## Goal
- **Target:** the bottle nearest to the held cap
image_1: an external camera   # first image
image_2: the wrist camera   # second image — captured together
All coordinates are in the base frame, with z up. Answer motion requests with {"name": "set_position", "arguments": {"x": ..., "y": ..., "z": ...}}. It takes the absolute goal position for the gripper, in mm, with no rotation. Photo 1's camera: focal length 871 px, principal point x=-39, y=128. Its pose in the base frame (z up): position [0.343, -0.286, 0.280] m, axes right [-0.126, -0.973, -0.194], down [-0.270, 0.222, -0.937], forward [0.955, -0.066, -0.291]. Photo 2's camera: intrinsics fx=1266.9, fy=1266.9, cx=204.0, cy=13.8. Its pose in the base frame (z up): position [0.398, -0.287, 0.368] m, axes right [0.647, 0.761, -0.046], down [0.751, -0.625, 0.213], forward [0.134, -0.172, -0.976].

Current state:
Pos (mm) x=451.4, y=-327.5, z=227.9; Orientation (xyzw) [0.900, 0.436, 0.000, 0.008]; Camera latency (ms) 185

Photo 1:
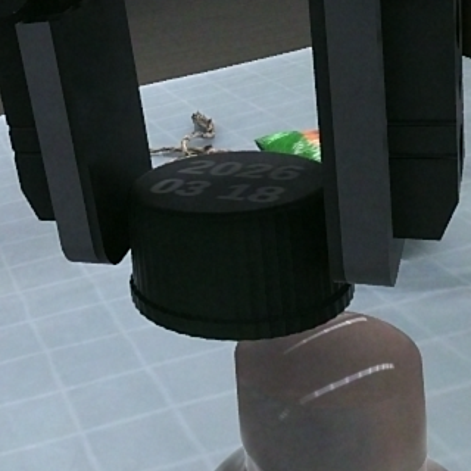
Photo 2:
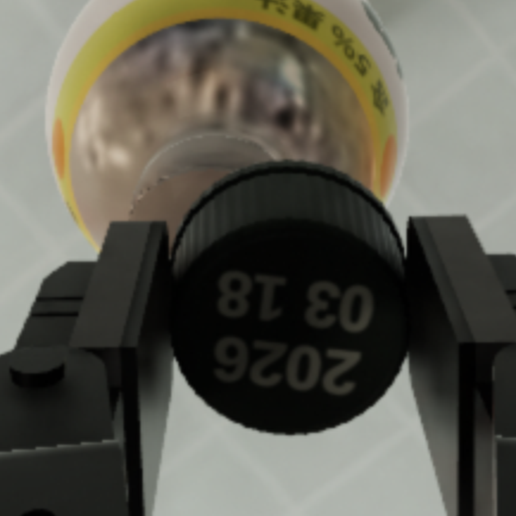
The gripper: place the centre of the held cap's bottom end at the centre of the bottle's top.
{"name": "set_position", "arguments": {"x": 447.1, "y": -337.3, "z": 216.9}}
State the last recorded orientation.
[0.900, 0.436, 0.000, 0.008]
